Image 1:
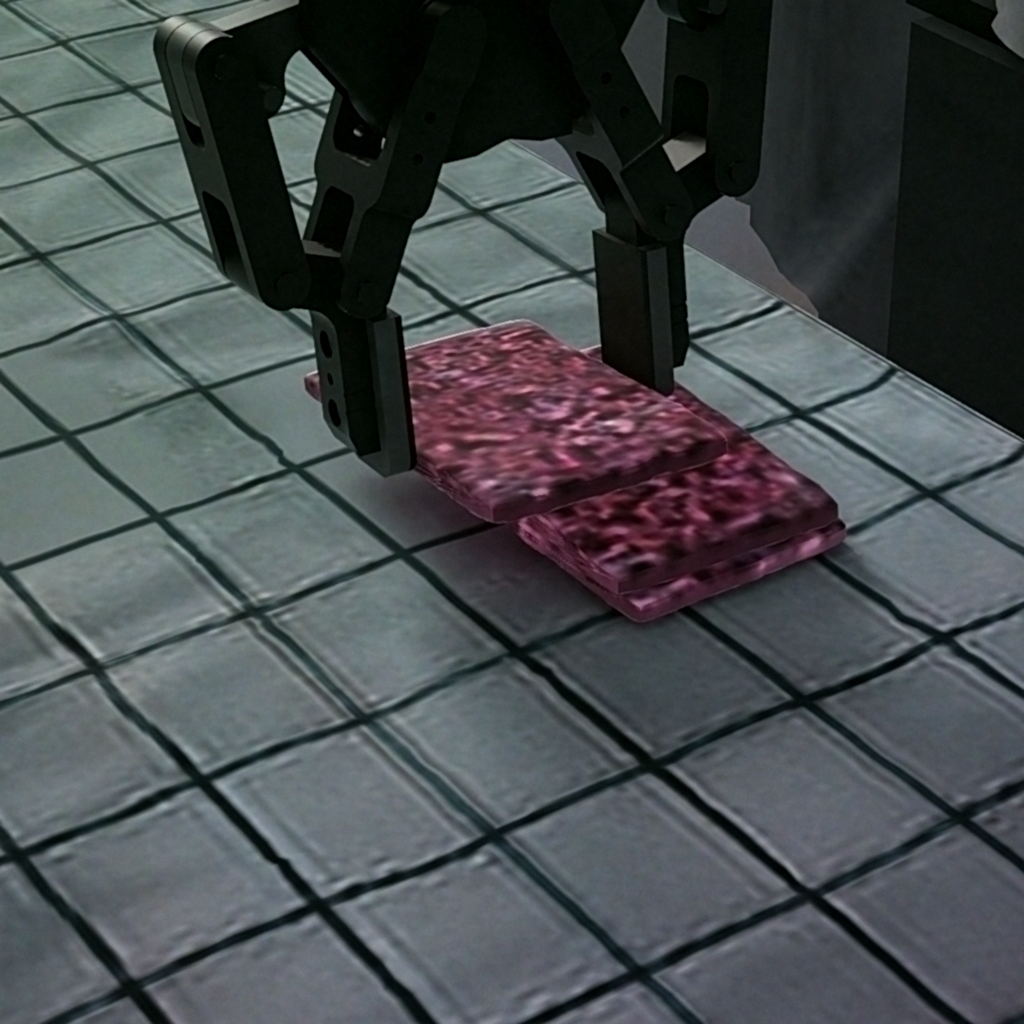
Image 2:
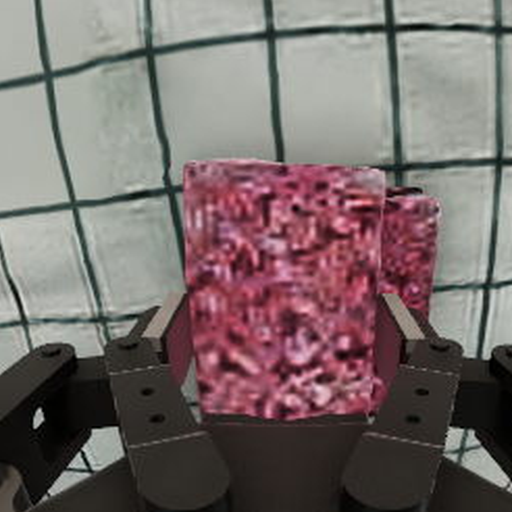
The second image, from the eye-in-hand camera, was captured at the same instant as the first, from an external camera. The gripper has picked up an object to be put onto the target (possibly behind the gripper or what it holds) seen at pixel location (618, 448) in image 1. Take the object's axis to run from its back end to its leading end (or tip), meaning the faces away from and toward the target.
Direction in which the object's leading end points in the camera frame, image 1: [0.09, 0.91, 0.42]
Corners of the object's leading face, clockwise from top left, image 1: (299, 393), (522, 332), (740, 457), (493, 533)
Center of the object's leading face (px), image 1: (509, 423)
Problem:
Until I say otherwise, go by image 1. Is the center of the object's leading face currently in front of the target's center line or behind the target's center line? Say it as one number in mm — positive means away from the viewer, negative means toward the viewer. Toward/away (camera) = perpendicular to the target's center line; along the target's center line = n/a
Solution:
-1.7
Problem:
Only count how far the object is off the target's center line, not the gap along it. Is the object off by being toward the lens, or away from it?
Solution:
Toward the lens, 1.7 mm.
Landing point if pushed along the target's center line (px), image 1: (509, 452)
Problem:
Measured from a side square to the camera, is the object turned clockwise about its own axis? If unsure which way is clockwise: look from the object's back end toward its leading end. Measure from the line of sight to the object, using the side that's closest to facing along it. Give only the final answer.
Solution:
No
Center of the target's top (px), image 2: (347, 327)
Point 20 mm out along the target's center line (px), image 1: (619, 371)
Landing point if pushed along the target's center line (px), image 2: (283, 301)
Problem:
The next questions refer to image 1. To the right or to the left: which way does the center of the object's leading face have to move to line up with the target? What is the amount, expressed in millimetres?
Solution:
25.1 mm right
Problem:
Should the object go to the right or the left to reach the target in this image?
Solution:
The right
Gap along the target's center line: 7.5 mm
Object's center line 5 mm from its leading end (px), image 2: (283, 318)
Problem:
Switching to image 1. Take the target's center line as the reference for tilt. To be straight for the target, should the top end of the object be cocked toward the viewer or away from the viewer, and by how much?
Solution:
Toward the viewer, 7°
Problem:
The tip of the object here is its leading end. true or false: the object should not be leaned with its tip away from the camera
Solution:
false
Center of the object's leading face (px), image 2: (283, 312)
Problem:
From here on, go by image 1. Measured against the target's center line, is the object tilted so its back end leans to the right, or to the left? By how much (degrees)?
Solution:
4° left
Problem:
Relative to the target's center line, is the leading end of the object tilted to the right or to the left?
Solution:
Right
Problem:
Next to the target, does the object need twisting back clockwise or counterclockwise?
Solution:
counterclockwise
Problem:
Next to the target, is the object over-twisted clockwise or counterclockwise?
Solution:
clockwise
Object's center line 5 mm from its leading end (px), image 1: (507, 403)
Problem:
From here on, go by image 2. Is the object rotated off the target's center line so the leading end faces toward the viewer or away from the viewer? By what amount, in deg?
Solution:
8° away
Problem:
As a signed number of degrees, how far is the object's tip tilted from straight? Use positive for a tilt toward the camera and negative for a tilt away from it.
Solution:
-8°
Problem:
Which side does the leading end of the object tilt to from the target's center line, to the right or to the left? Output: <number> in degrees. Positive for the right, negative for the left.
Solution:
-1
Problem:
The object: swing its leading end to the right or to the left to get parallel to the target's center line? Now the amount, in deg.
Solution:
1° right
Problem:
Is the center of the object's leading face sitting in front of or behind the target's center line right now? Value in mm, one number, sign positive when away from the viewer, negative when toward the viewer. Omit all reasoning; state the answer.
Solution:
-14.1
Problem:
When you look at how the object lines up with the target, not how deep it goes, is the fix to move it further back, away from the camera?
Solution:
Yes
